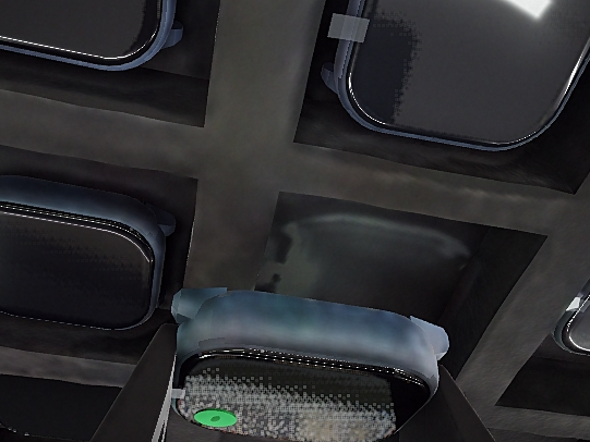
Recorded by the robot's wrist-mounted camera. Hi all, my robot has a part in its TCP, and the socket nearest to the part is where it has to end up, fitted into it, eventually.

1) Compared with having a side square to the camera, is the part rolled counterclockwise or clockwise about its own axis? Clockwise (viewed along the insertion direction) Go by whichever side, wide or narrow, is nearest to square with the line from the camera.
Clockwise

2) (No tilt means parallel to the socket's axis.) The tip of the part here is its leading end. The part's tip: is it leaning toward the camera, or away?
toward

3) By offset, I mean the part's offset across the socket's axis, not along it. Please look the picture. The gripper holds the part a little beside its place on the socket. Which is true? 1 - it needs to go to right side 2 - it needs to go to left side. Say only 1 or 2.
1

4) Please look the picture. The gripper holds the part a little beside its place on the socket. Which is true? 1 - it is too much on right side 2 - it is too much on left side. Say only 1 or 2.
2

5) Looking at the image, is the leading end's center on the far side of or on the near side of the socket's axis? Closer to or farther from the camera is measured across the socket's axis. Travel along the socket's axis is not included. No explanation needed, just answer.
Near side

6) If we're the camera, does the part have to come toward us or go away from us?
away from us

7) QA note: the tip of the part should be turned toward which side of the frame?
Left

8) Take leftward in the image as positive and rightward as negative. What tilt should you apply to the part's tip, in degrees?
5.1°
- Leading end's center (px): (299, 337)
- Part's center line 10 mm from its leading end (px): (297, 385)
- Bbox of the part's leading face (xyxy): [192, 275, 427, 384]
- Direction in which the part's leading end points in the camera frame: [0.04, -0.80, 0.60]
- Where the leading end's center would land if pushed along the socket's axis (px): (296, 268)
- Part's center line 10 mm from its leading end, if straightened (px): (301, 379)
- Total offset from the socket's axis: 23.1 mm
